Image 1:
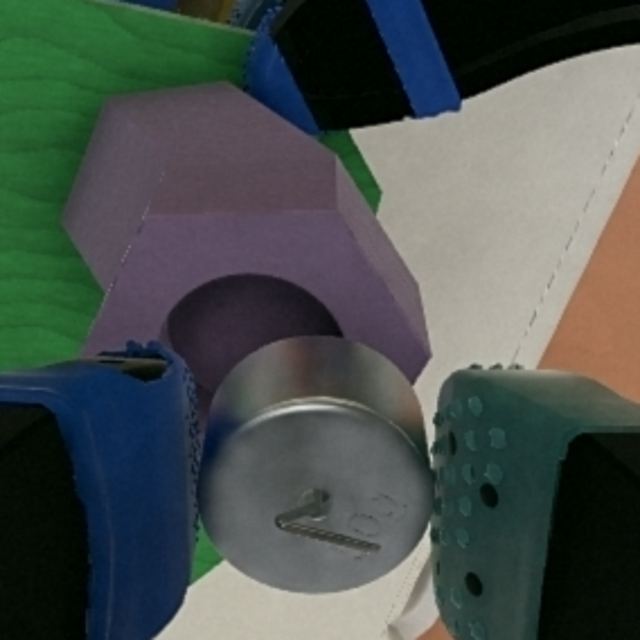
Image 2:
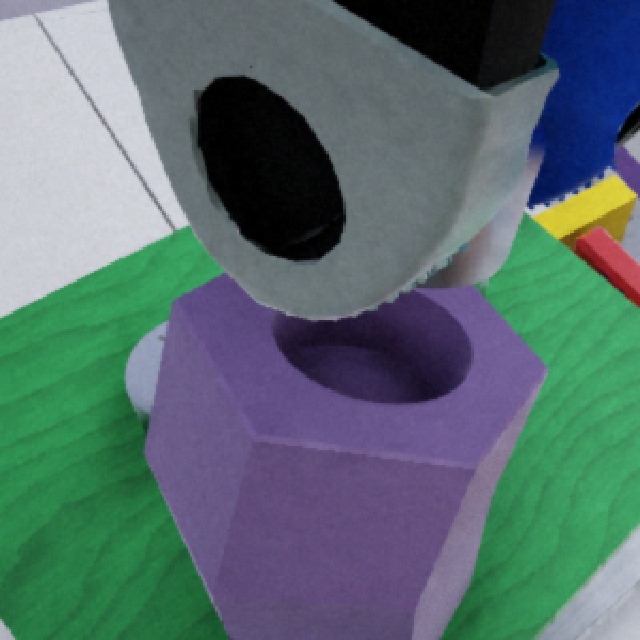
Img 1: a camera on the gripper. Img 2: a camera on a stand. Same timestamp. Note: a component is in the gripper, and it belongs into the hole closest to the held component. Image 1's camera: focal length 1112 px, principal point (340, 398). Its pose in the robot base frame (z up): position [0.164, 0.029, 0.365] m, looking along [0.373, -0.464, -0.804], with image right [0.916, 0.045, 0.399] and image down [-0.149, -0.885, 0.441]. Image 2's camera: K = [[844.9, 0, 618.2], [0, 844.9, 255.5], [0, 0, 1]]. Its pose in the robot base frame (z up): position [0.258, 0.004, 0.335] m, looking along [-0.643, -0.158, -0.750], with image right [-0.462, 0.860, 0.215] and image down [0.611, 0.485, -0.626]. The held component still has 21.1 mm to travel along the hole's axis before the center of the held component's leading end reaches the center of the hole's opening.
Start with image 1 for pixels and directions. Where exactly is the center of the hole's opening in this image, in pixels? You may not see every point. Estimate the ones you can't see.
(251, 363)

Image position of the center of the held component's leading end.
(315, 429)

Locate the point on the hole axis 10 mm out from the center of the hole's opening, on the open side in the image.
(246, 399)

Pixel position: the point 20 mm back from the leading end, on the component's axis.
(315, 533)

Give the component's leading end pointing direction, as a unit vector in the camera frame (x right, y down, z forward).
[-0.02, -0.49, 0.87]

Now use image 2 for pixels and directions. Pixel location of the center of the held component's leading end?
(396, 225)

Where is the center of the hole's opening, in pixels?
(376, 334)

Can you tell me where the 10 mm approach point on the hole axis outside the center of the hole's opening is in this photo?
(397, 271)

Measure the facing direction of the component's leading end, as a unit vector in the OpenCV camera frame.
[-0.35, 0.82, 0.44]

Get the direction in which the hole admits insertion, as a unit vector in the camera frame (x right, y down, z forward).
[-0.38, 0.82, 0.44]

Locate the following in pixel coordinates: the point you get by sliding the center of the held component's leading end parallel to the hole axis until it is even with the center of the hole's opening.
(349, 373)

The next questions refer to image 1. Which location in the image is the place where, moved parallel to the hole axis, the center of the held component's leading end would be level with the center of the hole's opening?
(317, 350)

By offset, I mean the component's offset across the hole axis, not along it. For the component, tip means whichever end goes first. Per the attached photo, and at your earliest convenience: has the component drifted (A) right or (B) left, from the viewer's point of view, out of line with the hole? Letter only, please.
A

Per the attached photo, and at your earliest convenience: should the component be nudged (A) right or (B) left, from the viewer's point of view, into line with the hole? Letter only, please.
B

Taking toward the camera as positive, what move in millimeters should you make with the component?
-2.7 mm

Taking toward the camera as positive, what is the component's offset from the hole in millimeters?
2.7 mm

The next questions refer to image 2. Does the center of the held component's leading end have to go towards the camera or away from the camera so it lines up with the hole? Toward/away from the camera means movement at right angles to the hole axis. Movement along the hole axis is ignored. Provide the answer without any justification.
Away

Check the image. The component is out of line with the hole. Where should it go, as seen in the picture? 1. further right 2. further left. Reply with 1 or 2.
1

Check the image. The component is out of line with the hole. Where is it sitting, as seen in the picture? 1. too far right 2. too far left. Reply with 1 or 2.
2
